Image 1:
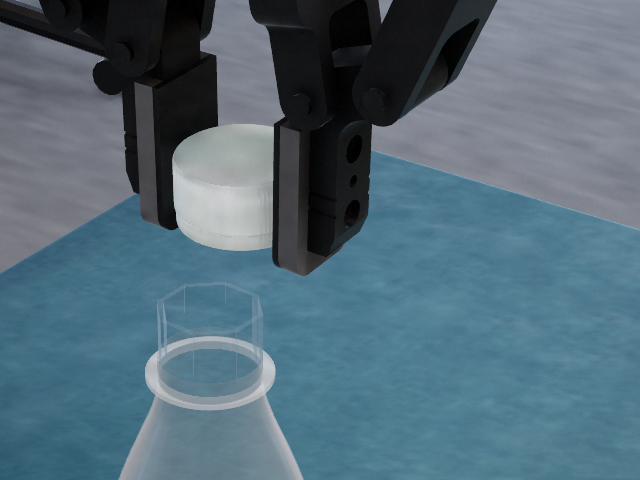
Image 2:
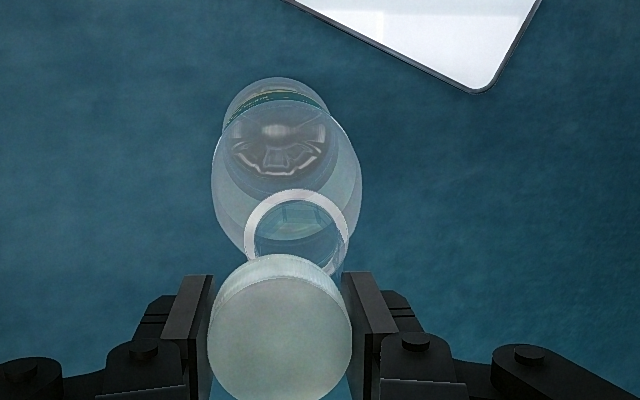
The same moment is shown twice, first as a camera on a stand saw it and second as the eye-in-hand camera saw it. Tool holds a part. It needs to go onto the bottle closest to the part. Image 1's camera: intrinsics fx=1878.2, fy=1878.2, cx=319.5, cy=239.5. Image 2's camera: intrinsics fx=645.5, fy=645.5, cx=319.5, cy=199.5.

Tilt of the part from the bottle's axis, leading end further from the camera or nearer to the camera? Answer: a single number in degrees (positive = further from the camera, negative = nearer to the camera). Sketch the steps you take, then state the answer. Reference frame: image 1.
Leading end at (243, 217)
10 mm back along its center line: (242, 179)
If it were straight, that would be at (243, 178)
The difference has a component of 0.6 px nearer to the camera
At about 1.96 px/mm, that's 0.6 / 1.96 = 0.3 mm
Its rear end leans asin(0.3 / 10) = 2° that way, so its leading end points further from the camera
=> 2

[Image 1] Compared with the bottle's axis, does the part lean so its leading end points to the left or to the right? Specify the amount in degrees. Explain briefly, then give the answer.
Leading end at (243, 217)
10 mm back along its center line: (242, 179)
If it were straight, that would be at (243, 178)
The difference has a component of 0.9 px to the left
At about 4.41 px/mm, that's 0.9 / 4.41 = 0.2 mm
Its rear end leans asin(0.2 / 10) = 1° that way, so its leading end points to the right
=> 1° right
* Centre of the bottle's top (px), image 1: (209, 308)
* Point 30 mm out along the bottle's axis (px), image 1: (208, 194)
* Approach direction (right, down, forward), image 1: [-0.02, 0.88, 0.47]
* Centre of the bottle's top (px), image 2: (299, 260)
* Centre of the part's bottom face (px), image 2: (278, 315)
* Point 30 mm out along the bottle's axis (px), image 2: (307, 307)
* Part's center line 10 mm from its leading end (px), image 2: (279, 333)
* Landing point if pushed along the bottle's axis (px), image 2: (276, 276)
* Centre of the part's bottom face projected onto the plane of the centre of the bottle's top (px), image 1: (243, 308)

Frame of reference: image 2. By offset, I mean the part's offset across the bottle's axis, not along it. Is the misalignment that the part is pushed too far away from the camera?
Yes
